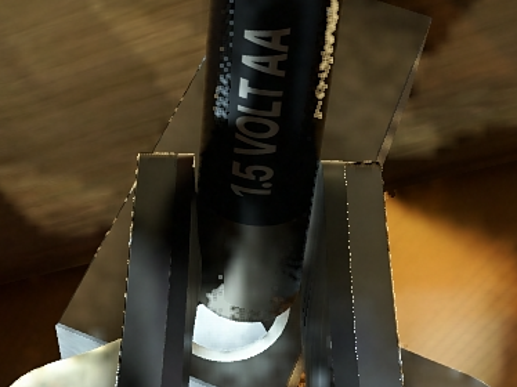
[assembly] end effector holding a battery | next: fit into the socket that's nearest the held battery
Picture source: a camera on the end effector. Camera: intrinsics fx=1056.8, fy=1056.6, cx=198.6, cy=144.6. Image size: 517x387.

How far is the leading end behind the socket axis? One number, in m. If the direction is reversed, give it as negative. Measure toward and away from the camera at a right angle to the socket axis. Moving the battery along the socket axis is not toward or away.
0.000

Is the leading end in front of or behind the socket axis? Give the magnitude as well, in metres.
0.000 m

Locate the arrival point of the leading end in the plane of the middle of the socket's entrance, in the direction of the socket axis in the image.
(242, 304)

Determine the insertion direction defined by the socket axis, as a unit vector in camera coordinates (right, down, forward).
[-0.03, 0.59, 0.81]

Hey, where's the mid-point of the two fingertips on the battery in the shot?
(253, 204)

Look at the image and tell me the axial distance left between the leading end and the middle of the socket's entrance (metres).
0.004

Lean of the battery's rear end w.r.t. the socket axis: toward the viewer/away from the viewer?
away

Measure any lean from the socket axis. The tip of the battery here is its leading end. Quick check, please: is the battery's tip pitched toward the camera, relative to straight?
Yes

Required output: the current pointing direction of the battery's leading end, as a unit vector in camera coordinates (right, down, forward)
[-0.05, 0.78, 0.63]

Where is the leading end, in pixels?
(244, 291)

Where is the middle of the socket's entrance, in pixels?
(223, 300)
